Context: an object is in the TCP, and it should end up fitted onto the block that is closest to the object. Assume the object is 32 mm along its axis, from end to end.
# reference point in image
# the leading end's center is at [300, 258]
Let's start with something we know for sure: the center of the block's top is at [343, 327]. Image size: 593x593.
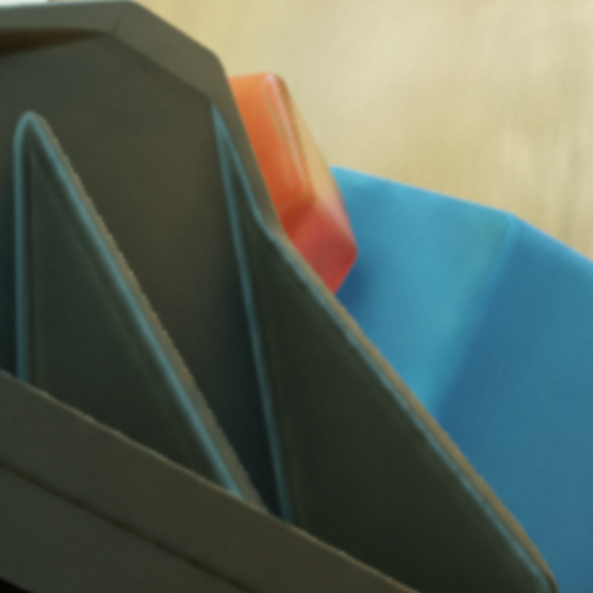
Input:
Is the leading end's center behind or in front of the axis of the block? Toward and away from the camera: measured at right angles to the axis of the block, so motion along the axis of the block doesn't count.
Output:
Behind
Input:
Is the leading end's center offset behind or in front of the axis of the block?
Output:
Behind
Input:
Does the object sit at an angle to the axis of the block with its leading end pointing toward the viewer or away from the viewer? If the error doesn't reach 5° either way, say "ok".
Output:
ok
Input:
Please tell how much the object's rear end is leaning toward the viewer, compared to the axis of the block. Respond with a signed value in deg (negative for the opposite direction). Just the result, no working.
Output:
4
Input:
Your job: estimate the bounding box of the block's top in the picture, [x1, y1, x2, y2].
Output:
[195, 154, 511, 536]
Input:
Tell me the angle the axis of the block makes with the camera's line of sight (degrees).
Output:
49°
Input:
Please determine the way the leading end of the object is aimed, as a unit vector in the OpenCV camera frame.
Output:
[0.75, 0.43, 0.51]
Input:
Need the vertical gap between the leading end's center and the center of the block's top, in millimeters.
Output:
1.8 mm
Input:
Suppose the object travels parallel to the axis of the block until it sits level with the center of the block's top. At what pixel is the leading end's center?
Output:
[313, 265]
